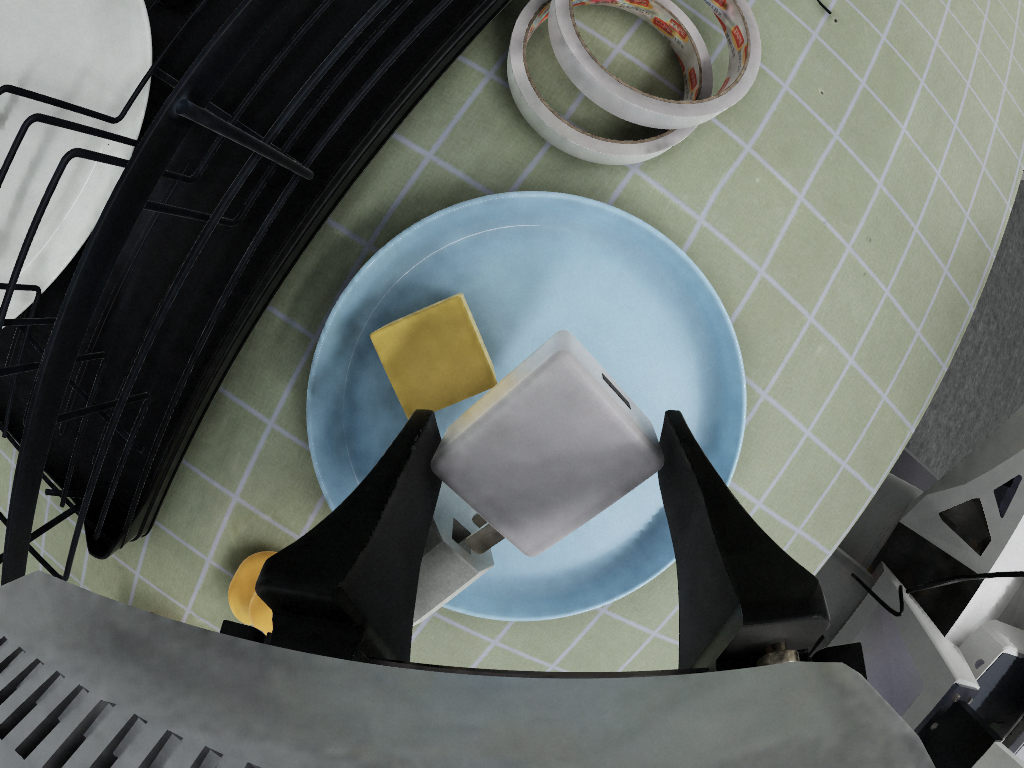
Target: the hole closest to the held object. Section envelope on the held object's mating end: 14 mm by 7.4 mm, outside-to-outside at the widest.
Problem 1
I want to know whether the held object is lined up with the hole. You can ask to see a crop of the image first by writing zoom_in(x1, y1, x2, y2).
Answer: zoom_in(440, 430, 620, 610)
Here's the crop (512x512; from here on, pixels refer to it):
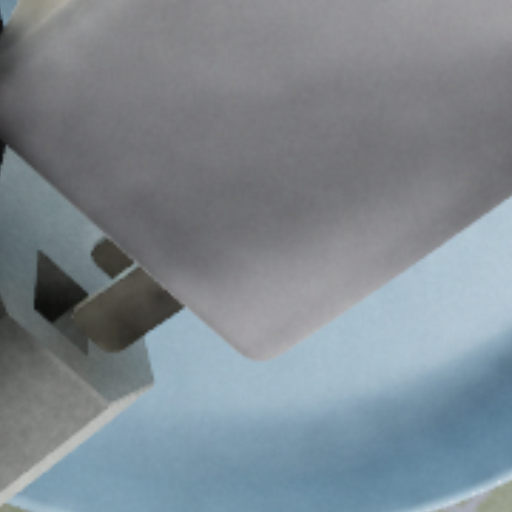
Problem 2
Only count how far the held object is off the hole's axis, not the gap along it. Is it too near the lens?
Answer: No
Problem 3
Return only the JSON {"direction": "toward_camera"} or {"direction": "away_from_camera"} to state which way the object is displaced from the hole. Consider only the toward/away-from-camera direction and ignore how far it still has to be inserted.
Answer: {"direction": "away_from_camera"}
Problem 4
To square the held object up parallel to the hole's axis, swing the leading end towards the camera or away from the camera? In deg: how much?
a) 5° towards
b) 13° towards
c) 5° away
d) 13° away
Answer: b
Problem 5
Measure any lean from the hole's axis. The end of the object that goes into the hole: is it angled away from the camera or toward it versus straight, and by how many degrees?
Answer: Away from the camera, 13°
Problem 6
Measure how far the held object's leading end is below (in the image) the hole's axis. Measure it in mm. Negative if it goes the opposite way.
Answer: 3
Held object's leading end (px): [98, 302]
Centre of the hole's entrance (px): [62, 300]
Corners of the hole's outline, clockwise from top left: [38, 248], [88, 293], [88, 356], [33, 308]
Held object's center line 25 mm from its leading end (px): [256, 187]
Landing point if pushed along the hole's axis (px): [82, 315]
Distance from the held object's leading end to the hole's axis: 3 mm
